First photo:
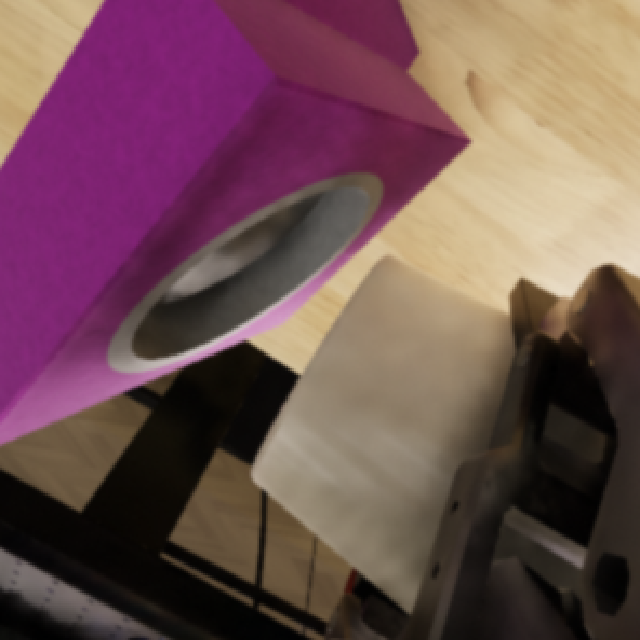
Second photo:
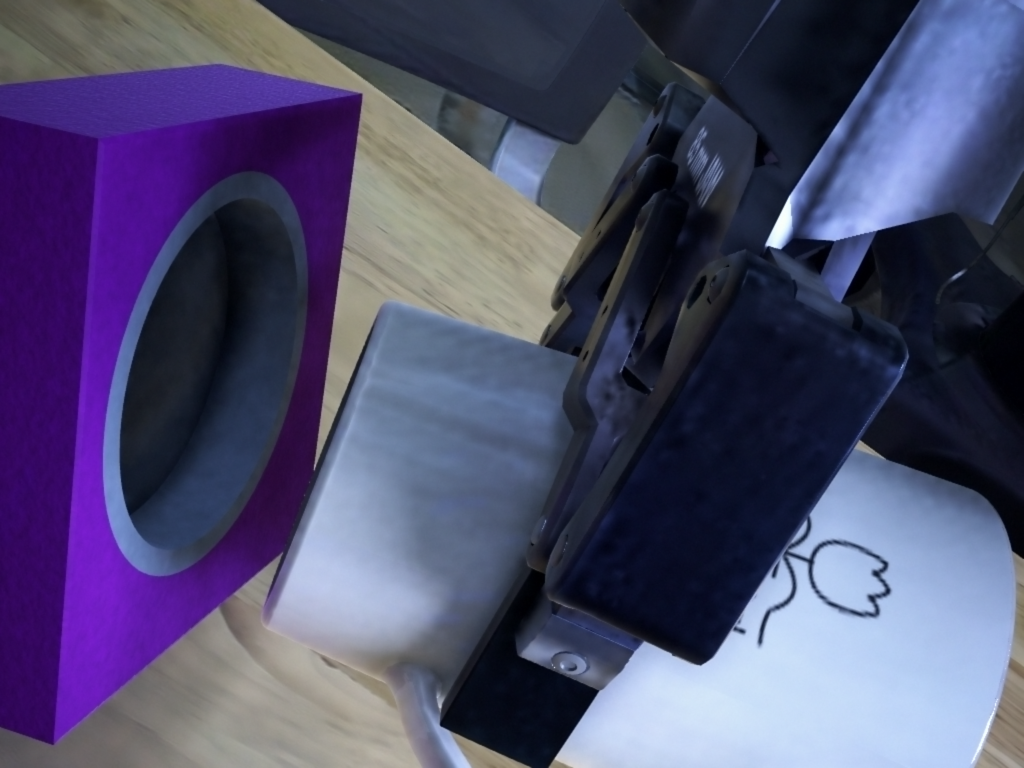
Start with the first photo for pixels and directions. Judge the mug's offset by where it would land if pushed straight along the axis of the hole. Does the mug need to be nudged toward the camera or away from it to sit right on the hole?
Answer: Toward it
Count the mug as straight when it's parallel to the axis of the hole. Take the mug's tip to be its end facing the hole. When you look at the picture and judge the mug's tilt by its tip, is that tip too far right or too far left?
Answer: The tip is too far left.
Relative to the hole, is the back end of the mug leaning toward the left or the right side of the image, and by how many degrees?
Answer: Toward the right side, 21.3 degrees
